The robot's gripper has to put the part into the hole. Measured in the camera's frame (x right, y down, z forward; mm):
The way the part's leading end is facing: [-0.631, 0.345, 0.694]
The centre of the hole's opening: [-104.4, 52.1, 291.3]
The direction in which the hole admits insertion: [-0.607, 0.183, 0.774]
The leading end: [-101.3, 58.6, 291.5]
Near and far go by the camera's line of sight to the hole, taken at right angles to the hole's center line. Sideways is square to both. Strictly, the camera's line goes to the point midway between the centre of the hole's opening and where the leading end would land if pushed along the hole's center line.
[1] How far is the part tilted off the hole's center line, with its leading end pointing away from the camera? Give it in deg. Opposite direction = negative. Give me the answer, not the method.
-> -3.9

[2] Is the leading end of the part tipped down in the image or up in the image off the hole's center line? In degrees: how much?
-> 9.7 deg down

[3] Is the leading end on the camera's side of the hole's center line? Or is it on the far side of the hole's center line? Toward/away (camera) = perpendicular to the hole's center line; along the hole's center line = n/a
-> far side

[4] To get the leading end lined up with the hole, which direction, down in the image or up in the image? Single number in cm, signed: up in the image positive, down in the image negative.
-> 0.7
